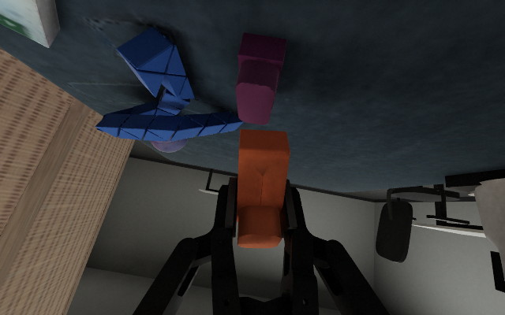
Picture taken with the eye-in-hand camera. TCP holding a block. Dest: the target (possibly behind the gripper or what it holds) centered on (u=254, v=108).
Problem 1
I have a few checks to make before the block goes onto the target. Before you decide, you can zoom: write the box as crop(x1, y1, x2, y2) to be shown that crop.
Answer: crop(140, 70, 380, 310)
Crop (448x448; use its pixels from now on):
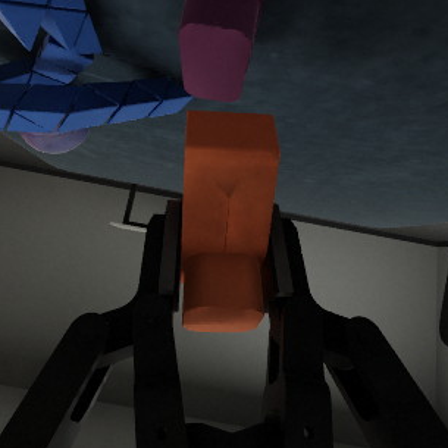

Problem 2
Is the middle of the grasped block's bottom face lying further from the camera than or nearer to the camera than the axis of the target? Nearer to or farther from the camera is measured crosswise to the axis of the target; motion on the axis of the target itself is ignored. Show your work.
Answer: Leading end at x=222, y=168, target at x=213, y=70
Gap along the axis ≈ 41.0 mm
Pushed straight on, it lands at x=237, y=82
Its miss has a component of 7.1 px further from the camera
Scale that way ≈ 1.12 px/mm
Offset = 7.1 / 1.12 = 6.3 mm
Answer: further

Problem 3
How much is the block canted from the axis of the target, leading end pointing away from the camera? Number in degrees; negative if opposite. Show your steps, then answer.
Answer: If it were straight, the block would be seen about 76° from end-on
It's seen about 50° from end-on
Its back end leans 76 - 50 = 26° nearer to the camera, so its leading end points further from the camera
Answer: 26

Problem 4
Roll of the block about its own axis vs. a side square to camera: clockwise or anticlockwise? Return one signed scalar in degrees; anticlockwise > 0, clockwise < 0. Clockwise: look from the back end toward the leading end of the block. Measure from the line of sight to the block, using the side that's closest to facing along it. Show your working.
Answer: Across its leading end, its midline runs from x=185, y=167 to x=258, y=170
Square to the camera, that would run from x=185, y=170 to x=259, y=167
So it's rolled about 7° clockwise
Answer: -7

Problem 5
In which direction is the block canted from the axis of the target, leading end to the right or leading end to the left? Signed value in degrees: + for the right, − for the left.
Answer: -8

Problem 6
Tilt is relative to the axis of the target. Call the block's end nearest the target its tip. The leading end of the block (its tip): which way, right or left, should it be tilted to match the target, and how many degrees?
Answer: Right, 8°

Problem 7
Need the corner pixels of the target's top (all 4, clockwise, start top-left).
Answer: x=175, y=20, x=256, y=33, x=238, y=105, x=183, y=95

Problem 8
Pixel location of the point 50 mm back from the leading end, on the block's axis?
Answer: x=225, y=285

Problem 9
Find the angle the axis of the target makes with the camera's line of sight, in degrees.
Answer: 61°

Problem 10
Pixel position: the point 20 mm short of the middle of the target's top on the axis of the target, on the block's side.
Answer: x=205, y=112

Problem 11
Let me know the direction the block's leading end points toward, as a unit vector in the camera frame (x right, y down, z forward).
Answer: [0.00, -0.76, 0.65]

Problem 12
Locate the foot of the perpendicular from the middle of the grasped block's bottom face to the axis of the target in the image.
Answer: x=195, y=160
